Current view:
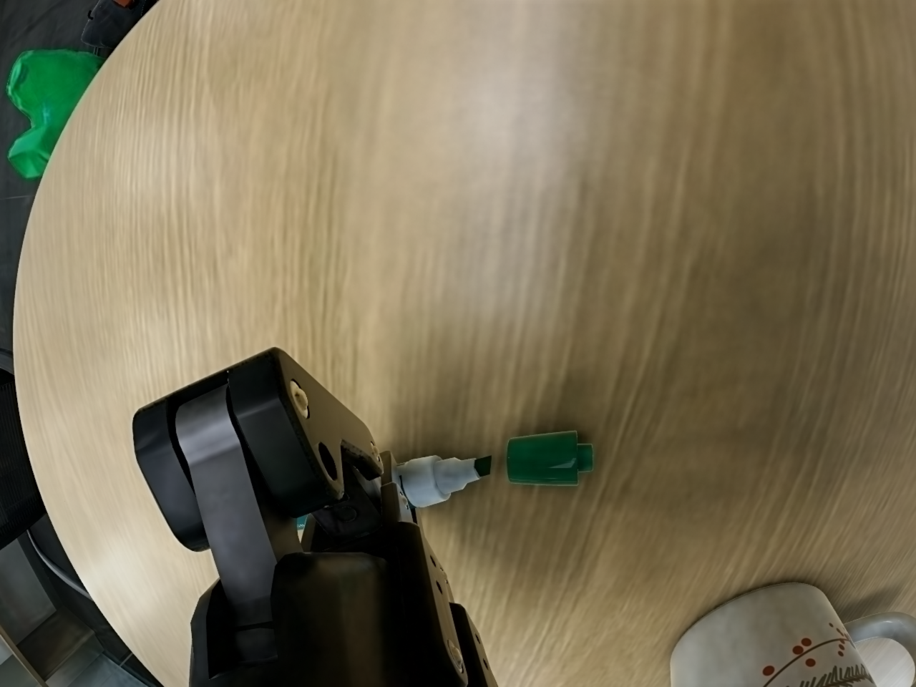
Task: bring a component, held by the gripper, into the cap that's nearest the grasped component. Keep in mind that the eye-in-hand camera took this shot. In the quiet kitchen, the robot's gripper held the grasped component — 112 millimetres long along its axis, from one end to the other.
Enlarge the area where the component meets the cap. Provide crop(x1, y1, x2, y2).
crop(400, 410, 520, 530)
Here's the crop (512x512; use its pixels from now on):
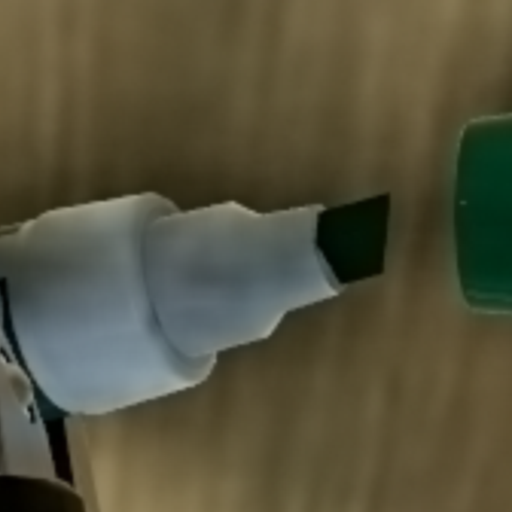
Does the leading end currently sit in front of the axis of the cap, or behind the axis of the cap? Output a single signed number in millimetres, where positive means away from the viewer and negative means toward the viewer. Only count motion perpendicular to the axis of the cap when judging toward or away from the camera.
-8.6
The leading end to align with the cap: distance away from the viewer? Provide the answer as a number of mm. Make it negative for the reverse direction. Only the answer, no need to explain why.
8.6
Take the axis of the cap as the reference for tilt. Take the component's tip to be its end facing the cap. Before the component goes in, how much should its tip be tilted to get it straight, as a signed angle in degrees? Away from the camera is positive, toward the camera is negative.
+5.5°
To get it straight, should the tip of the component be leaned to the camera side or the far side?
Lean it 5.5° to the far side.
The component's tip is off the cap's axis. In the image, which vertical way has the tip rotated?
Up
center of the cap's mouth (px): (469, 215)
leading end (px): (396, 220)
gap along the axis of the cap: 4.3 mm
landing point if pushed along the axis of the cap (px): (452, 219)
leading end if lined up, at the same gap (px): (416, 216)
